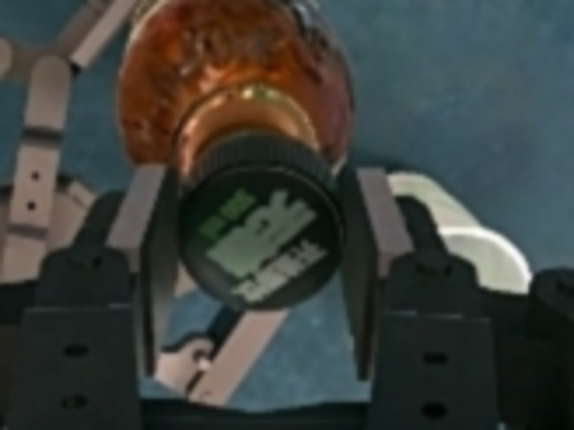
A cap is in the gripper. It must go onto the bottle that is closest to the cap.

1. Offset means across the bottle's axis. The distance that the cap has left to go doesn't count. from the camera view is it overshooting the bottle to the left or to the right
to the right
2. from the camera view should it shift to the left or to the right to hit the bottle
to the left
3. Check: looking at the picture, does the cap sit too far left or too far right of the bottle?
Too far right
